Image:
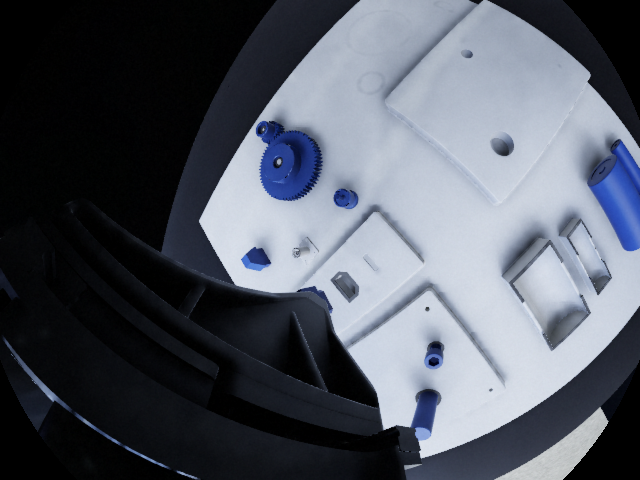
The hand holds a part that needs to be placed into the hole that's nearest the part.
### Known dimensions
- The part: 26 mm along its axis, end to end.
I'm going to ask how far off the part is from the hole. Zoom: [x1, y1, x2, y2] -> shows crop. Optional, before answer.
[290, 250, 390, 350]
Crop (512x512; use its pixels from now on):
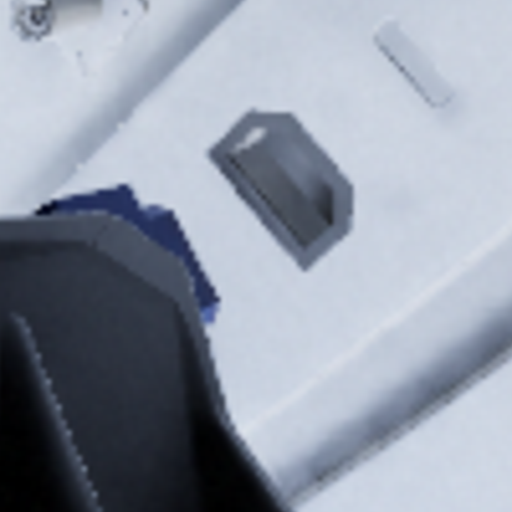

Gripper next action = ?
Tilt the part's back end 8° toward the bottom of the picture, pivoting on its leading end. Move the part 2 mm toward the top of the picture. Then push it straight in.

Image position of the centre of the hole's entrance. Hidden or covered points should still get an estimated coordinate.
(285, 182)

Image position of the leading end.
(171, 269)

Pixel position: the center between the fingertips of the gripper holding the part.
(92, 281)

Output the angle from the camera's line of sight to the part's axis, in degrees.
29°

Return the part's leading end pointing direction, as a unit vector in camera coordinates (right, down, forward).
[0.47, 0.06, 0.88]

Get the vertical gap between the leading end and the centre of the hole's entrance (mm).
36 mm

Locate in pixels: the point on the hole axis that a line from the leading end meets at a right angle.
(169, 252)

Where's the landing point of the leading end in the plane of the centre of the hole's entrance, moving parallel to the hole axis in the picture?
(287, 197)
